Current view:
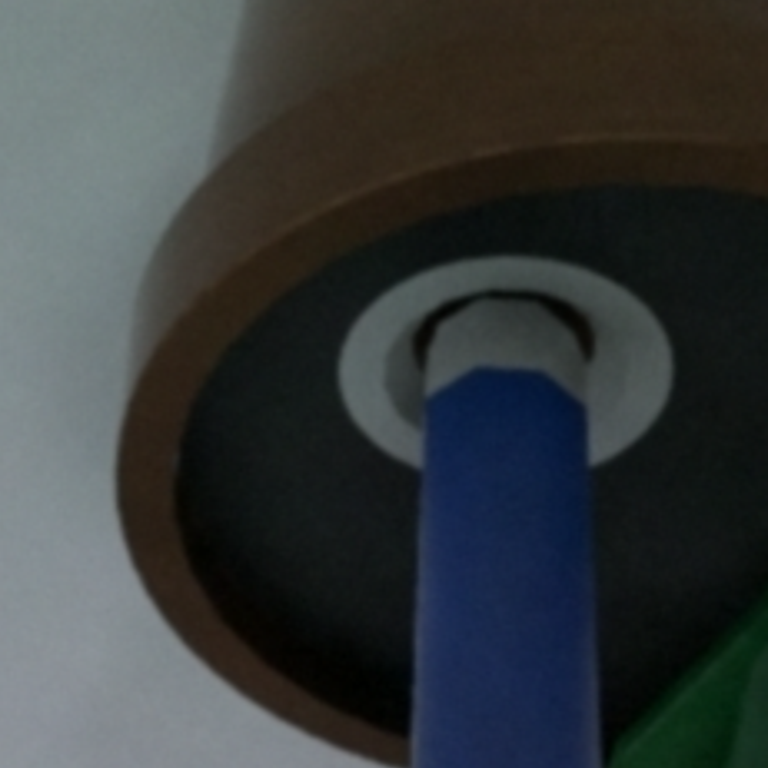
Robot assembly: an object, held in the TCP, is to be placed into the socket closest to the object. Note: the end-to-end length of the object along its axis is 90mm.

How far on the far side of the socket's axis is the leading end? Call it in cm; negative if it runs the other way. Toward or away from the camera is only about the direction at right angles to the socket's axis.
-0.44

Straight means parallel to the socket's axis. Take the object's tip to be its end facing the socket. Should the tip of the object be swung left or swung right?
It should be swung left.

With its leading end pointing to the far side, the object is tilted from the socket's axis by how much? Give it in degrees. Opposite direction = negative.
3

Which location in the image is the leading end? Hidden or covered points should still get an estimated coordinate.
x=504, y=345

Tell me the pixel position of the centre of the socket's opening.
x=505, y=374

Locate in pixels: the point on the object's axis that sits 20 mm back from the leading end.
x=504, y=591

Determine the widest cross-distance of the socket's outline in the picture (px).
228

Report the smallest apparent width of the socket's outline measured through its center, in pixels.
154

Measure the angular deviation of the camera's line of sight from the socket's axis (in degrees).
49

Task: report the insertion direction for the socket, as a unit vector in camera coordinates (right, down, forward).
[0.03, -0.57, 0.82]

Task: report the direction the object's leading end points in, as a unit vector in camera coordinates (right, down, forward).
[0.07, -0.53, 0.85]

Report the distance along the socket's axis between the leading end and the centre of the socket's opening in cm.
0.14 cm

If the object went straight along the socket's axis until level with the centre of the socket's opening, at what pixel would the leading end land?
x=503, y=328

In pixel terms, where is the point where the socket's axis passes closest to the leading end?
x=506, y=390
